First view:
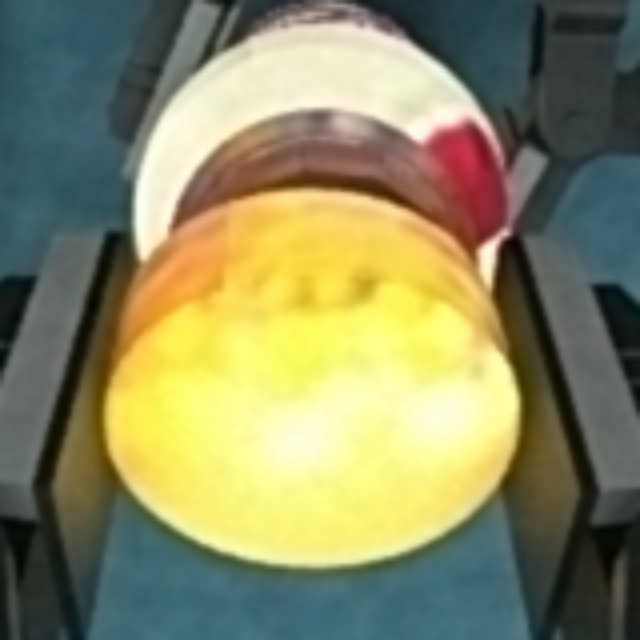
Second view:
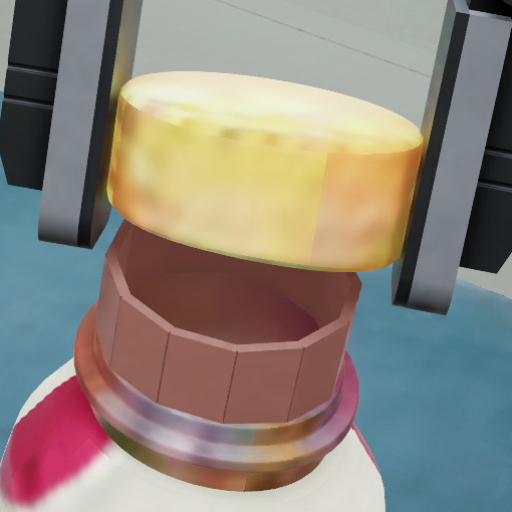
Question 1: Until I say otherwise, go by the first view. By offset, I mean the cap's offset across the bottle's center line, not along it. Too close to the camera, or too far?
Too far.
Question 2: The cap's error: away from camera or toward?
Away from the camera.
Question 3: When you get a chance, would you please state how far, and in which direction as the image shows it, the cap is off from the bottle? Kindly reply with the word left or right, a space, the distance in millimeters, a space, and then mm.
left 1.7 mm
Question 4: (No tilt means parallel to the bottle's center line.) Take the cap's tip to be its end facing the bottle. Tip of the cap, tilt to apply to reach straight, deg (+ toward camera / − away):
-18°
